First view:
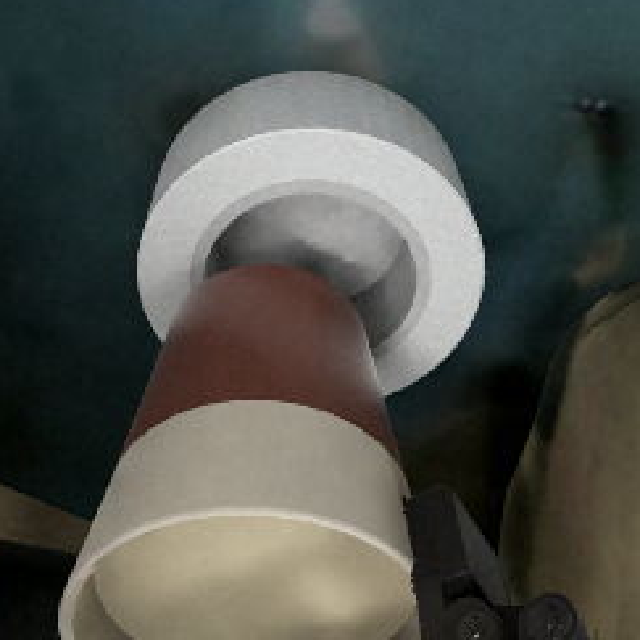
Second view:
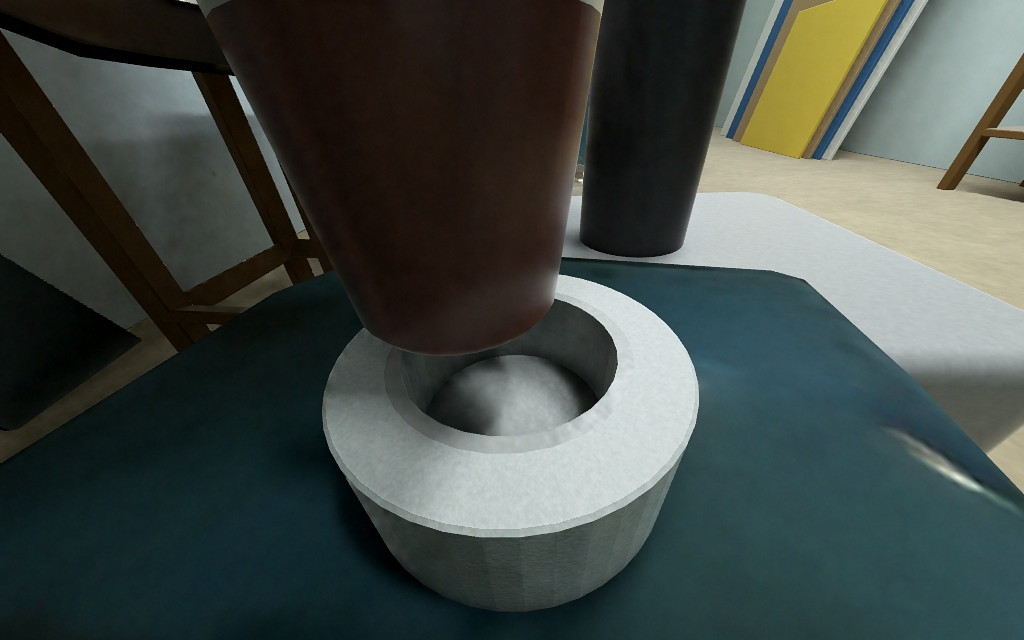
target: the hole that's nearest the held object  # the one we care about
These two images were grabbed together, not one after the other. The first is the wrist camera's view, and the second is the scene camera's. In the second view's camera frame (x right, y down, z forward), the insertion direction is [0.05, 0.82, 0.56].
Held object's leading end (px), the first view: [267, 336]
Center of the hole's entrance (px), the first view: [309, 284]
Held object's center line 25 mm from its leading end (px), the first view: [263, 413]
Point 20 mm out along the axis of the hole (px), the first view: [311, 339]
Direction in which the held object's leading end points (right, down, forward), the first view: [0.03, -0.47, 0.88]
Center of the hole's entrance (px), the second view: [508, 346]
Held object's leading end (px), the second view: [461, 300]
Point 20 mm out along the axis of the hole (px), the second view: [503, 272]
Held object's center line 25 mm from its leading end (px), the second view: [445, 195]
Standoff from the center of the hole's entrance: 9.6 mm
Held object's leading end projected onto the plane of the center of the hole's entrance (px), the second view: [466, 331]
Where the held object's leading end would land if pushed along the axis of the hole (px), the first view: [268, 310]
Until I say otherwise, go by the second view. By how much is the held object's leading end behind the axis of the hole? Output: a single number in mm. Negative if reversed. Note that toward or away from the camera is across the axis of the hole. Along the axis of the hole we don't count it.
8.0
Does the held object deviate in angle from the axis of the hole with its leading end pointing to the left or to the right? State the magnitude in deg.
1 degree left
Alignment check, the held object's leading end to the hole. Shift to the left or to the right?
Right
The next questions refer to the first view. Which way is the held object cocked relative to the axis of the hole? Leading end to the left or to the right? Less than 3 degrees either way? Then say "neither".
neither
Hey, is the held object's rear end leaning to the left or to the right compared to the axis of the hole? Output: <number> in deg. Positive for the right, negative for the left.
0
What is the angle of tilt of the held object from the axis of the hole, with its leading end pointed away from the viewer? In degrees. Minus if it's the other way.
1
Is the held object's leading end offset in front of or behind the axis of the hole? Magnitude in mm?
8.2 mm behind
